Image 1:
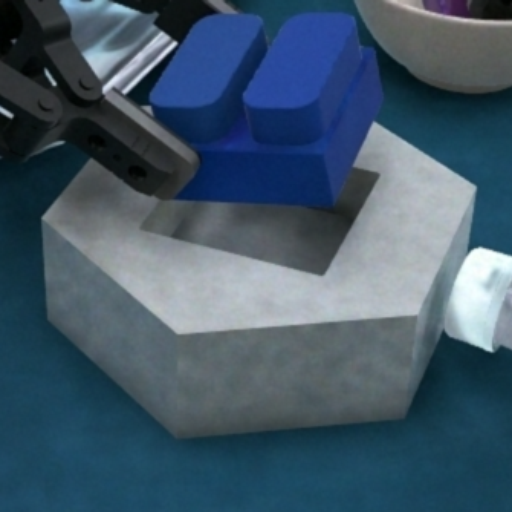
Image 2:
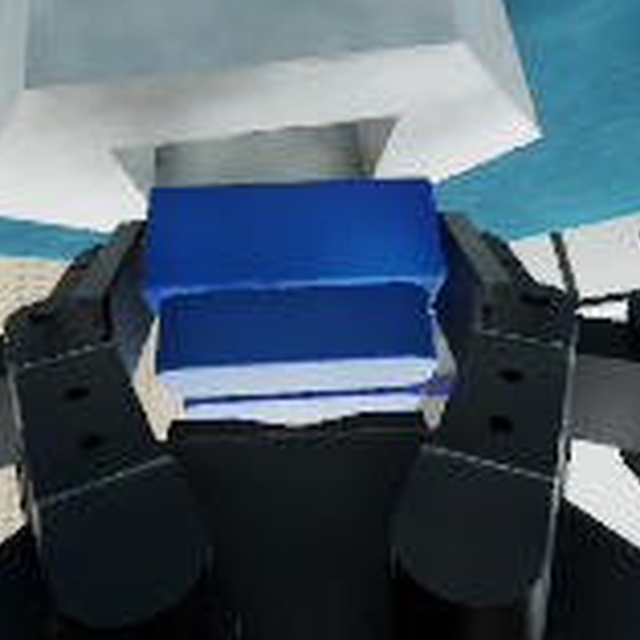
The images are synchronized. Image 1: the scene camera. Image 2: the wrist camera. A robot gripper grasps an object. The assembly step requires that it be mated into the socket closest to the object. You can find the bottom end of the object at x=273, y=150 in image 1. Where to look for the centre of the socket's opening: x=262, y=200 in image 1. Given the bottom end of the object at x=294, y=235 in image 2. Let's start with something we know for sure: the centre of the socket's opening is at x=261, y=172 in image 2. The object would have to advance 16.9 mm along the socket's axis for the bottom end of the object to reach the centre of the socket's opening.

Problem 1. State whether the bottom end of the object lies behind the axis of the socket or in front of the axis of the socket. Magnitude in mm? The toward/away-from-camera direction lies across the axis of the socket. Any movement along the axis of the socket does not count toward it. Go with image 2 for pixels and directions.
Behind, 0.9 mm

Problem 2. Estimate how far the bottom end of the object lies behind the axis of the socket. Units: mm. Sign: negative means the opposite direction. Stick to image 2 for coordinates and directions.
0.9

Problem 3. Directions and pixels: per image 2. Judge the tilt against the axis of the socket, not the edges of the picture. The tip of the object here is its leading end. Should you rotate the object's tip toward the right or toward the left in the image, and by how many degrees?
Toward the left, 6°

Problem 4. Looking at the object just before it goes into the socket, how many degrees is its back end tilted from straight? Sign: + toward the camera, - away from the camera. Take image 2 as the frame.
+12°

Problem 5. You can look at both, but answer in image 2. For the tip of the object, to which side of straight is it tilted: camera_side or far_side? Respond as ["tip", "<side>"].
["tip", "far_side"]

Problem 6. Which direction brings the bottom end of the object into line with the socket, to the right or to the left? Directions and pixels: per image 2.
Left

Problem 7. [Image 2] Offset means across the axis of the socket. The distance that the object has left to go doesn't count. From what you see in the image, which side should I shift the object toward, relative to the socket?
The left
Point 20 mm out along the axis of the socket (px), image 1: x=265, y=151
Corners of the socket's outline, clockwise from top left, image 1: x=208, y=133, x=381, y=173, x=324, y=276, x=138, y=229
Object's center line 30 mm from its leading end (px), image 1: x=256, y=76
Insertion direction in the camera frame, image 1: [-0.01, 0.79, 0.62]
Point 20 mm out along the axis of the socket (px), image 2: x=270, y=251
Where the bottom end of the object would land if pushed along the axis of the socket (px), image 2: x=286, y=170
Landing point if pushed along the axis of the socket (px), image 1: x=271, y=191
